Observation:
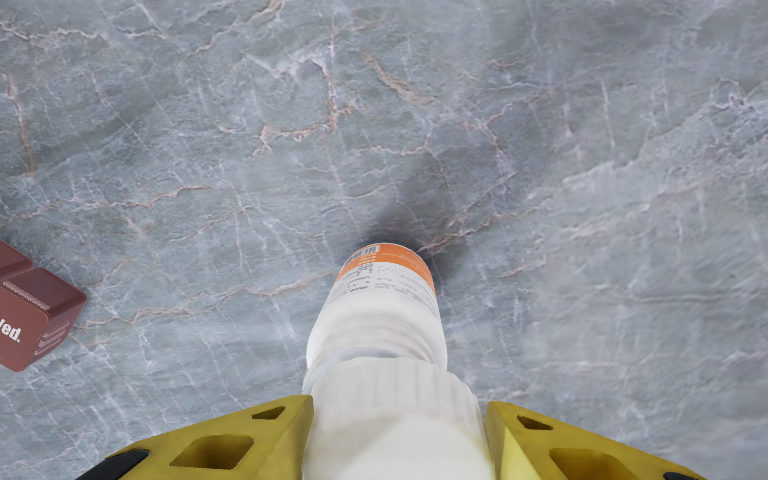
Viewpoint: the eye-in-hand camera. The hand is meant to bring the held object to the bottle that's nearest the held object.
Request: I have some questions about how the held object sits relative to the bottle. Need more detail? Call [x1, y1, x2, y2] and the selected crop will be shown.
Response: [230, 130, 580, 480]
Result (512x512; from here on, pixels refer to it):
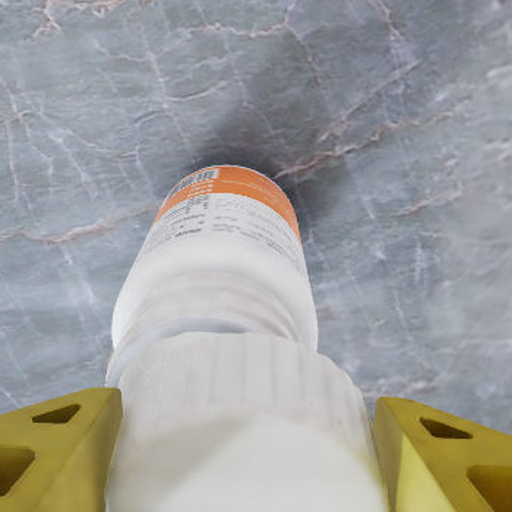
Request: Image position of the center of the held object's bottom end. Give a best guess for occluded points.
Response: [246, 433]
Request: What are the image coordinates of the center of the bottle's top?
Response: [204, 410]
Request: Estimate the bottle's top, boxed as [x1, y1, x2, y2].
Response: [102, 319, 307, 492]
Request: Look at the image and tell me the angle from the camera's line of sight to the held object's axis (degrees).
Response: 48°
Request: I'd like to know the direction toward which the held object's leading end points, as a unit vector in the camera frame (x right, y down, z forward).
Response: [0.05, -0.35, 0.94]
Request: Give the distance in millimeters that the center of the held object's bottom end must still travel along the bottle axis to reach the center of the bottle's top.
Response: 2.2 mm
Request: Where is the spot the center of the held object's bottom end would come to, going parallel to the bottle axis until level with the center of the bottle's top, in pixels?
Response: [246, 423]
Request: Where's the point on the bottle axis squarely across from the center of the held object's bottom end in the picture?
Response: [203, 420]
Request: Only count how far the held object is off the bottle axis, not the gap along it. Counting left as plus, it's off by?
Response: -7.3 mm
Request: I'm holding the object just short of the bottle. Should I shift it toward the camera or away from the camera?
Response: I should shift it toward the camera.
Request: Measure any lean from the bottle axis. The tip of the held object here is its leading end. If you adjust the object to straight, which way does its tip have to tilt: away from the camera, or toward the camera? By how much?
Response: Away from the camera, 4 degrees
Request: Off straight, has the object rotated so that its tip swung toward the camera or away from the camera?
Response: Toward the camera
